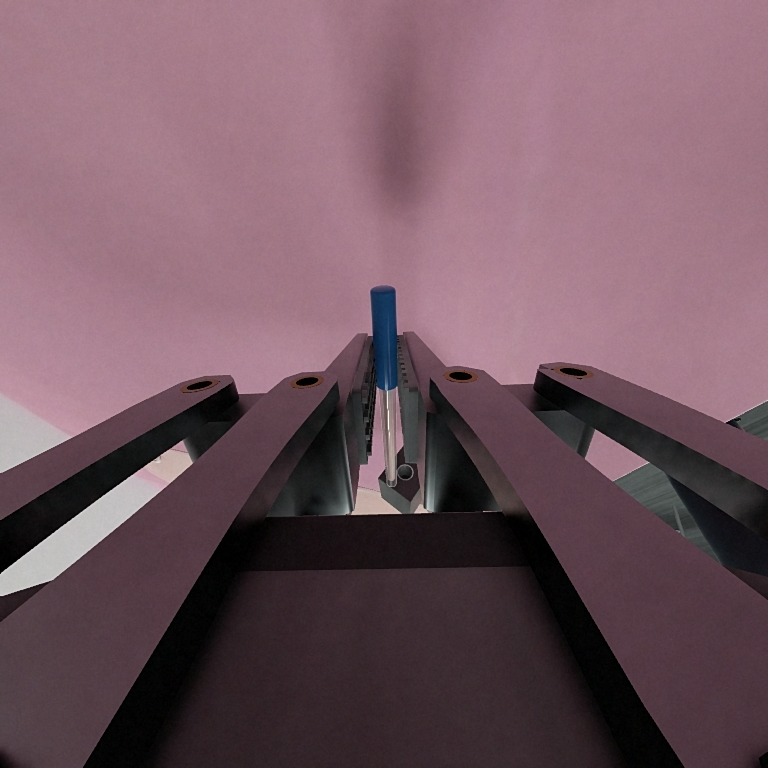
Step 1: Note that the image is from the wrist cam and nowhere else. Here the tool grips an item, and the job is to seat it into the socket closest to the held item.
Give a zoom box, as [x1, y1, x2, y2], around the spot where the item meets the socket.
[340, 430, 440, 530]
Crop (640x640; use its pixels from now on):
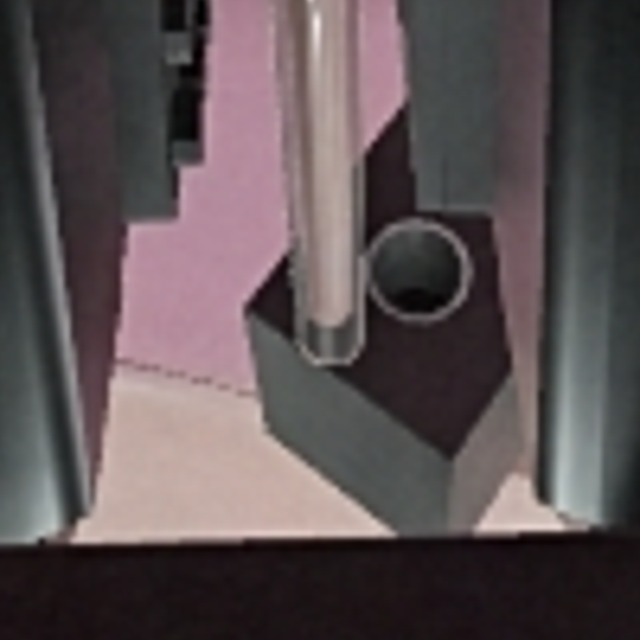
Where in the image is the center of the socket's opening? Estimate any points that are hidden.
(417, 270)
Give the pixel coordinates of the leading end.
(331, 338)
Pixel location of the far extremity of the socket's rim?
(414, 226)
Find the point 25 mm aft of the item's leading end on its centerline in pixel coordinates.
(324, 196)
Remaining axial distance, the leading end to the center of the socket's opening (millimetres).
2.3 mm
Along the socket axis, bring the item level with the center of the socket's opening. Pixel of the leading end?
(332, 347)
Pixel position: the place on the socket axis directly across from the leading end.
(417, 260)
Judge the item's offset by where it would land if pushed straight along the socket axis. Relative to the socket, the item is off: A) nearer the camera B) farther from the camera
A
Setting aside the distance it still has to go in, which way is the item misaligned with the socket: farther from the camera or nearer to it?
Nearer
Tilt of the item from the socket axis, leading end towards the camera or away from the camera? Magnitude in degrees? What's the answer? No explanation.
6.7° towards
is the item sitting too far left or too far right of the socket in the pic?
too far left
